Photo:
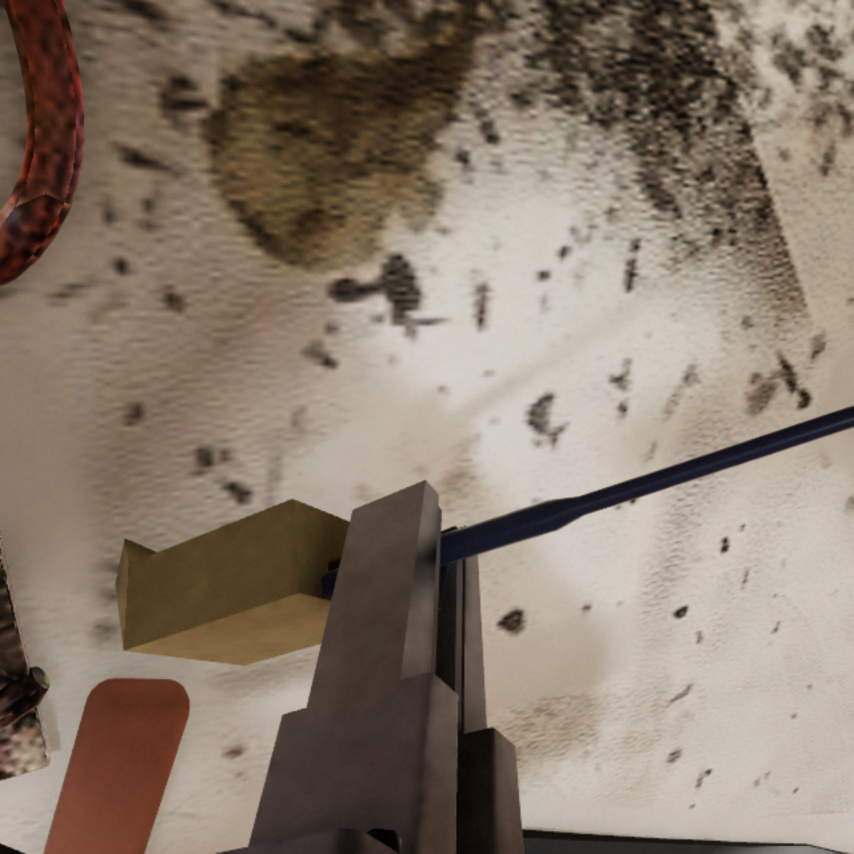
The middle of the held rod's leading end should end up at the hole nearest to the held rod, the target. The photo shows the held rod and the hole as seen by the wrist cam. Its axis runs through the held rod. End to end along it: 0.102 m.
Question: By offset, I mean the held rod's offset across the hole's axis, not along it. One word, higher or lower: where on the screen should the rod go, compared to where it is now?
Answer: higher
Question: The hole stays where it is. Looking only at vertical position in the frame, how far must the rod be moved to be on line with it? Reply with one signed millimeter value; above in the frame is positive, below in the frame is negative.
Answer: +2.3 mm
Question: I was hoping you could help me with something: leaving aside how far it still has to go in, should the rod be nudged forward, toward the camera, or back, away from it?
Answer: back
